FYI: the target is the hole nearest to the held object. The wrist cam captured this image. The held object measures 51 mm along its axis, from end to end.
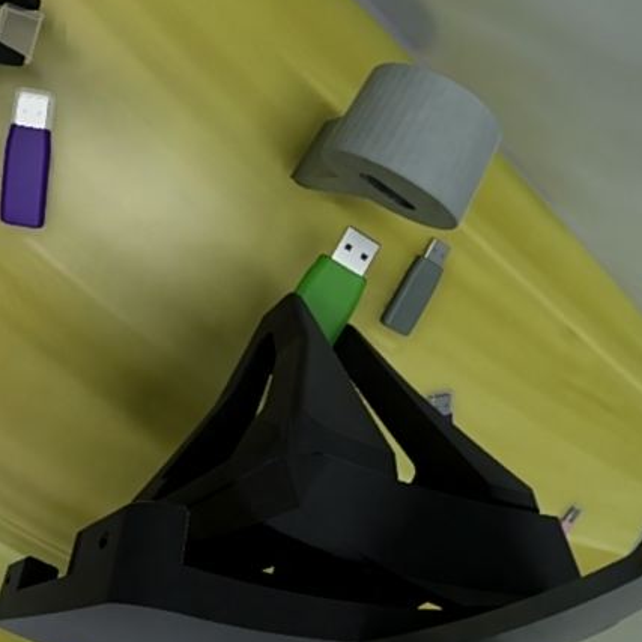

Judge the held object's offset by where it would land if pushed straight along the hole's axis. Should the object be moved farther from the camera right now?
No
